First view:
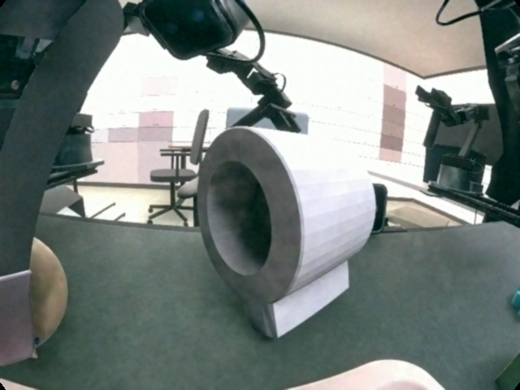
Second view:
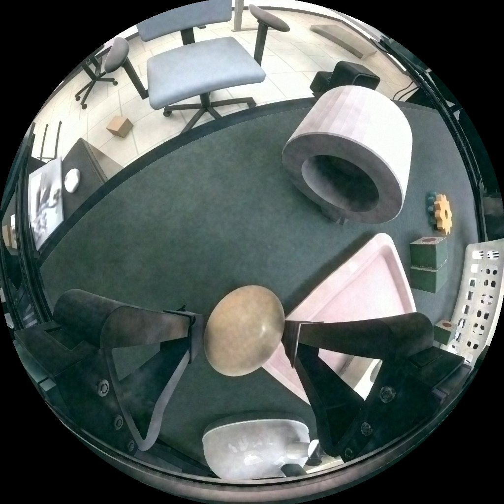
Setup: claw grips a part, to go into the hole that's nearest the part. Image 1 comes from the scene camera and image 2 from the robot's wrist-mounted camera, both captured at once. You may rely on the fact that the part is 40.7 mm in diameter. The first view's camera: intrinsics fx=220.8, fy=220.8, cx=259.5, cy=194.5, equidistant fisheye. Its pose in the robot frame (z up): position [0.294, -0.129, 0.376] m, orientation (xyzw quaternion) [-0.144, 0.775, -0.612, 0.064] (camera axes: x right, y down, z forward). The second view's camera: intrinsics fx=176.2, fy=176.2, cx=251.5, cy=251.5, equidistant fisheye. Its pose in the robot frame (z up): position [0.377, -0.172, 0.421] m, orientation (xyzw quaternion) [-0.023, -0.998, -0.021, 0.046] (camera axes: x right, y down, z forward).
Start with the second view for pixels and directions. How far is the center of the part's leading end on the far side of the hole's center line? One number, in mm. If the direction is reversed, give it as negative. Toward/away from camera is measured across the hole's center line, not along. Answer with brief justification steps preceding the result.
The second view: leading end at (266, 289), hole at (338, 186)
The first view: leading end at (63, 272), hole at (232, 219)
Let g be the gap along the axis, d the offset away from the second view's camera, and s the offset to the right in the second view
s ≈ -7.1 mm
In the second view it looks 57.8 mm out along the axis: 0.84 g + 0.55 d + 0.02 s = 57.8
In the first view it looks 8.3 mm across the axis (down is positive): 0.99 d + 0.1 s = 8.3
Solving: g = 63.0 mm, d = 9.1 mm
Answer: 9.1
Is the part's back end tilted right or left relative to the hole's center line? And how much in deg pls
right, 3°
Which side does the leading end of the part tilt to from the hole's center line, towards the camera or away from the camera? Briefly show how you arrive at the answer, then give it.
Leading end at (266, 289)
50 mm back along its center line: (229, 357)
If it were straight, that would be at (220, 360)
The difference has a component of 6.6 px away from the camera
At about 0.88 px/mm, that's 6.6 / 0.88 = 7.5 mm
Its back end leans asin(7.5 / 50) = 9° that way, so its leading end points towards the camera
Answer: towards
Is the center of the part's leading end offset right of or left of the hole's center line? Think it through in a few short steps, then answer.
Leading end at (266, 289), hole at (338, 186)
Gap along the axis ≈ 63.2 mm
Pushed straight in, it lands at (323, 188)
Its miss has a component of 13.2 px left
Scale that way ≈ 1.87 px/mm
Offset = 13.2 / 1.87 = 7.1 mm
Answer: left
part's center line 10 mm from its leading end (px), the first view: (39, 280)
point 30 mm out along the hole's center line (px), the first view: (152, 232)
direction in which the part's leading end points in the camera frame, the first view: [0.71, -0.24, 0.66]
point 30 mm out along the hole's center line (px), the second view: (314, 236)
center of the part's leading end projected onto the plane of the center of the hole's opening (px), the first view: (226, 241)
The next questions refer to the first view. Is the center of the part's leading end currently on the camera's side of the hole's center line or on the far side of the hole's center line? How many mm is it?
far side, 8.4 mm
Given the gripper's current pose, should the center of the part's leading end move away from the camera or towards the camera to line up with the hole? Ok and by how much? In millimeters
towards, 8.4 mm
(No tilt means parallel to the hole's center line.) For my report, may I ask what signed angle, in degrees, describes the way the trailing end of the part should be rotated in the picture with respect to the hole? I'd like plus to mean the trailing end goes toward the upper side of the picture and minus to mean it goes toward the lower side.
+9°
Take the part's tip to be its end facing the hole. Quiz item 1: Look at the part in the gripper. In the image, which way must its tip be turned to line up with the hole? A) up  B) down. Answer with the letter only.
B
